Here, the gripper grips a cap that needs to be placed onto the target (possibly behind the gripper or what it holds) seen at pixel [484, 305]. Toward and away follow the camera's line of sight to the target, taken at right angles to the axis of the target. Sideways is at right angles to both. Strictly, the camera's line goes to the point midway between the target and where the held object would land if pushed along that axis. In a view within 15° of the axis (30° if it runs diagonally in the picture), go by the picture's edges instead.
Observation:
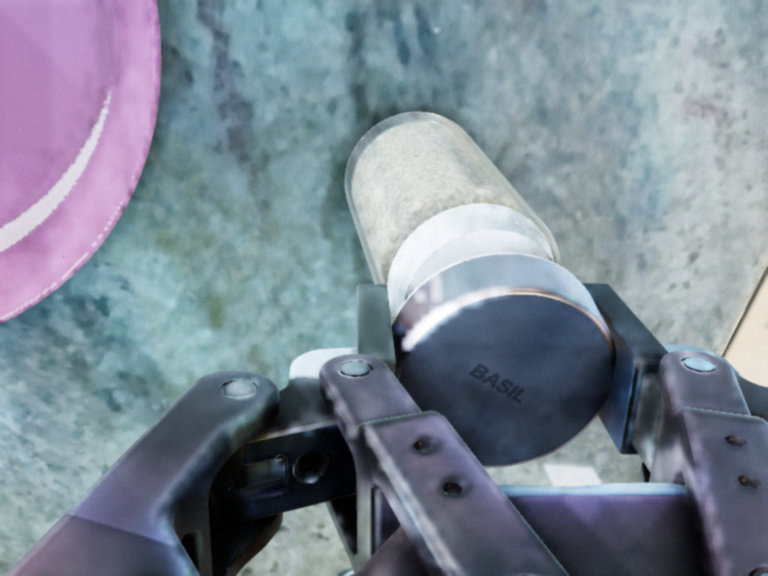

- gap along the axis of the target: 14.6 mm
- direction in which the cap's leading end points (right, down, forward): [-0.09, -0.51, 0.85]
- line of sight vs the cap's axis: 38°
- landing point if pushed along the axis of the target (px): [474, 308]
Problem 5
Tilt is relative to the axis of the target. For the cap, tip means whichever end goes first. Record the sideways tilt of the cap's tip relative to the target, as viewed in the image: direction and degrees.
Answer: Right, 4°
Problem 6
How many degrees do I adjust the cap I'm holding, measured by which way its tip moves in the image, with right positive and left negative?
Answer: -4°
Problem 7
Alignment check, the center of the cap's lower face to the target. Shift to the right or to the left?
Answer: right
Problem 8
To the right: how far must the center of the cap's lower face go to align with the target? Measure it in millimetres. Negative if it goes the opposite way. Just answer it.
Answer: 2.3
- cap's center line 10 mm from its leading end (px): [503, 373]
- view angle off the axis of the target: 35°
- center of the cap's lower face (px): [492, 344]
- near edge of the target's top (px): [447, 236]
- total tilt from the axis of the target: 4°
